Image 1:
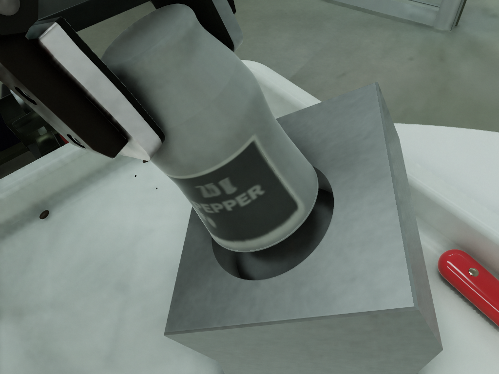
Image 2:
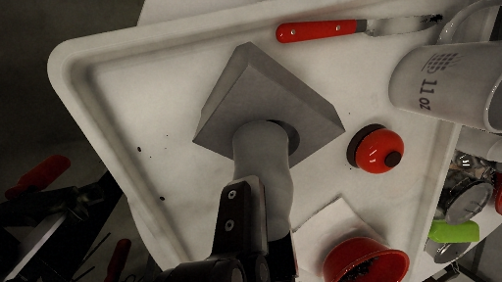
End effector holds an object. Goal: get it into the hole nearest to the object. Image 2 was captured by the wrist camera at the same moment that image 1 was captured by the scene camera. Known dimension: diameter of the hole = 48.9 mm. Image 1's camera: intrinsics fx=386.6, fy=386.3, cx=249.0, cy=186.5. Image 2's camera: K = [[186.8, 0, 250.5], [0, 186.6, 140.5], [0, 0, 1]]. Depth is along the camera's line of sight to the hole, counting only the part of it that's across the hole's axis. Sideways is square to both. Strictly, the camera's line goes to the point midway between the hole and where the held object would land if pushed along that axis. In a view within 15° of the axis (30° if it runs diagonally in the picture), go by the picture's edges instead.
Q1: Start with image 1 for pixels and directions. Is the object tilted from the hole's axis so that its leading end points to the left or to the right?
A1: left

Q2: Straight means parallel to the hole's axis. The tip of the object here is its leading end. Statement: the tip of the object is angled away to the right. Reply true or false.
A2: false

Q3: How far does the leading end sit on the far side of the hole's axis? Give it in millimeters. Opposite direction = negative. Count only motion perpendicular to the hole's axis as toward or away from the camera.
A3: 7.4

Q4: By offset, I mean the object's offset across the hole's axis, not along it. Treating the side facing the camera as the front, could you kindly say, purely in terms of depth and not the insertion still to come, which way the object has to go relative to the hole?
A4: Toward the front
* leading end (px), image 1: (259, 198)
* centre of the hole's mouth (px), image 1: (268, 215)
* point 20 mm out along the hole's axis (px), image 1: (239, 183)
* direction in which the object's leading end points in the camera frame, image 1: [0.44, 0.60, 0.67]
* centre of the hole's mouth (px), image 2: (269, 143)
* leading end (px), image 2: (260, 143)
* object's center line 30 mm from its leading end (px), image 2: (261, 172)
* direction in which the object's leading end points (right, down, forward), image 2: [0.01, -0.66, 0.75]
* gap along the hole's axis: 2.3 mm
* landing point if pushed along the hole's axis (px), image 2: (260, 141)
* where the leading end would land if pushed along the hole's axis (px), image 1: (262, 201)

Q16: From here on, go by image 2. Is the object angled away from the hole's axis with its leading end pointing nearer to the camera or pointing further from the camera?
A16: further
